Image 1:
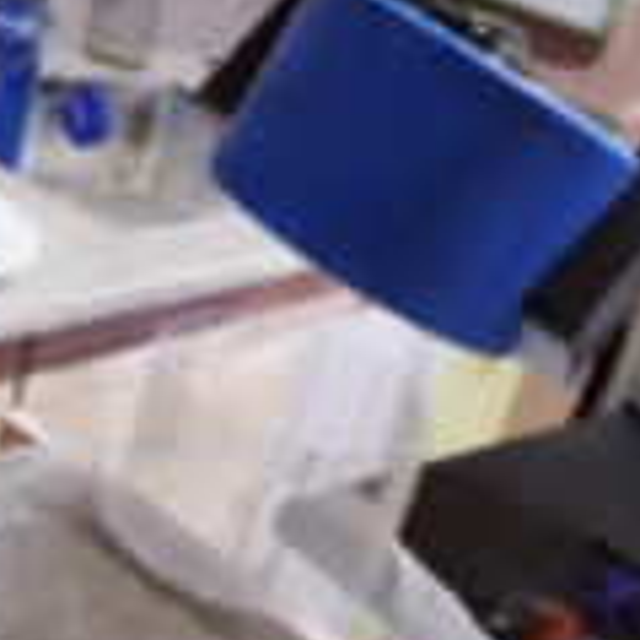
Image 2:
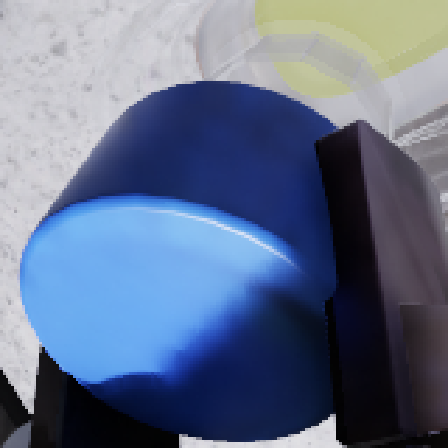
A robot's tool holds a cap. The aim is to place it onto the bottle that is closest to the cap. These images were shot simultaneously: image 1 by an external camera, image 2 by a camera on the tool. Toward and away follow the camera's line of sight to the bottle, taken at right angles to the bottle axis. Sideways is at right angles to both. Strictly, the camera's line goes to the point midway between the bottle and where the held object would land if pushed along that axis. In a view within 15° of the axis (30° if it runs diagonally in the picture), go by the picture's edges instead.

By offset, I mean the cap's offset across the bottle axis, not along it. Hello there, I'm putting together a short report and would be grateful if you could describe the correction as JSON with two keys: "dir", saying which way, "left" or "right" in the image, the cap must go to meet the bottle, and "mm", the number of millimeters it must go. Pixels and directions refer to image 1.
{"dir": "left", "mm": 3}

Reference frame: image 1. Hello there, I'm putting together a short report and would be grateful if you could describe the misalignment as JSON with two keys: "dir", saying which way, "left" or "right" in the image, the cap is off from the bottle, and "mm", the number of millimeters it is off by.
{"dir": "right", "mm": 3}

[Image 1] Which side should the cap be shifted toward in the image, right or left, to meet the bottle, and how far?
Left, 3 mm

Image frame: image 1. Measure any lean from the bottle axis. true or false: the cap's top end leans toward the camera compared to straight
false

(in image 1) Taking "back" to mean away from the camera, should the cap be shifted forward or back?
back

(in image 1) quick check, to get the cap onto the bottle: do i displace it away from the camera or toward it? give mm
away from the camera, 2 mm

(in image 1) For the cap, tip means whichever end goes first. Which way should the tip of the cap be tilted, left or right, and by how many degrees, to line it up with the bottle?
Right, 15 degrees

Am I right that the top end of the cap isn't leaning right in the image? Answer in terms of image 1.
No
